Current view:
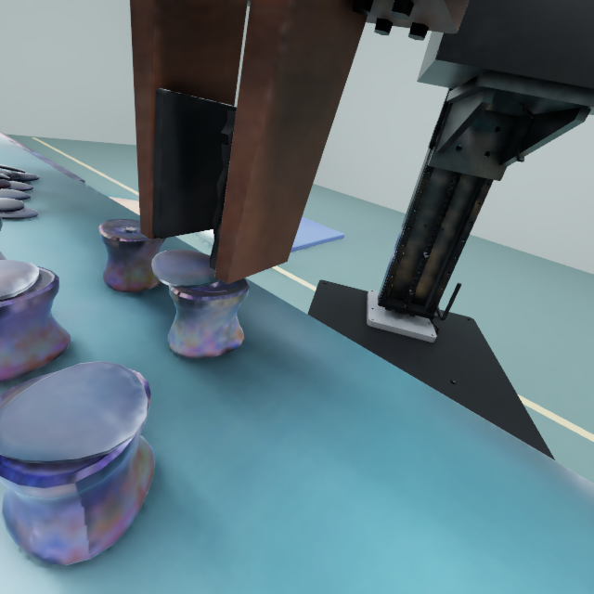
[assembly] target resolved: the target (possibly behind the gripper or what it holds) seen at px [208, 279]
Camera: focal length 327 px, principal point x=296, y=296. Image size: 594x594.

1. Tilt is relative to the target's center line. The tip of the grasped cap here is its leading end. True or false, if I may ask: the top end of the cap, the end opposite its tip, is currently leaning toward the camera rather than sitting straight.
True

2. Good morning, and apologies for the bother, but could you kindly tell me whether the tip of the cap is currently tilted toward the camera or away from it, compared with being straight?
Away

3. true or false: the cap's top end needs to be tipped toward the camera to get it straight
false

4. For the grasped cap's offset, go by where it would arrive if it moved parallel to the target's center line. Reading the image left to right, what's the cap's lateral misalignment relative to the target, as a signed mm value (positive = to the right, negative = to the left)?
-5.5 mm

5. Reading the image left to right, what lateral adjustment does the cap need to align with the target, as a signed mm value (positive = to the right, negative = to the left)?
+5.5 mm

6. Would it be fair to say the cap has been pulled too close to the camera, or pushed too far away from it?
pulled

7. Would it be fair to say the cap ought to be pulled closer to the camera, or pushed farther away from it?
pushed

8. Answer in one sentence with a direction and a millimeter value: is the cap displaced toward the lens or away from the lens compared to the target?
It is displaced 5.6 mm toward the lens.
